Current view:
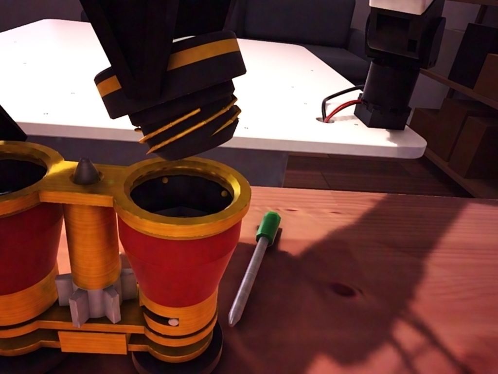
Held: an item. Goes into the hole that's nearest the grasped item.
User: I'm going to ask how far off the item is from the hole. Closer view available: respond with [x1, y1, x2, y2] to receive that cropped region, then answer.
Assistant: [50, 0, 290, 240]
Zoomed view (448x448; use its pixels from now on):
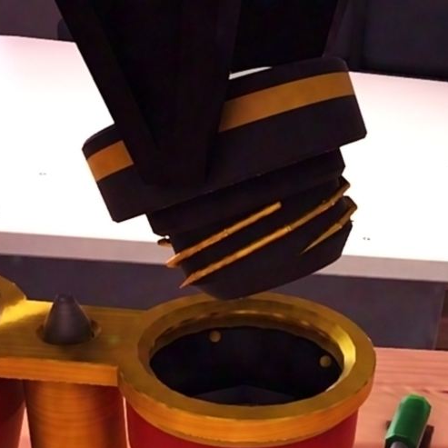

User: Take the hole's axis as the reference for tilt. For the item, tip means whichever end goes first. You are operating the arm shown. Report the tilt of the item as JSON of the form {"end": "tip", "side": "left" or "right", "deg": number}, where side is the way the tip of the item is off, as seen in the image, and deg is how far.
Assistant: {"end": "tip", "side": "right", "deg": 23}

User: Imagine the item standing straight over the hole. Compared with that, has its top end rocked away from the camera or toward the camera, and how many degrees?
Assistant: Away from the camera, 16 degrees.

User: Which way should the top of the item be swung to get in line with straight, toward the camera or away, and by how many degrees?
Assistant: Toward the camera, 16°

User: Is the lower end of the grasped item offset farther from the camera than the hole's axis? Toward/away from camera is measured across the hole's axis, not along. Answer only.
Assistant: Yes

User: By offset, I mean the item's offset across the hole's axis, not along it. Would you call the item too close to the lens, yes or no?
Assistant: No
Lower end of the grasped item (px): [279, 276]
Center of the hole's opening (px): [249, 345]
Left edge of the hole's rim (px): [140, 340]
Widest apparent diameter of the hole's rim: 211 px
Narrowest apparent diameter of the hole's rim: 104 px
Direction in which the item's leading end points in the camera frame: [0.31, 0.91, 0.27]
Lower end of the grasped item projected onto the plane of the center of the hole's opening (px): [275, 341]
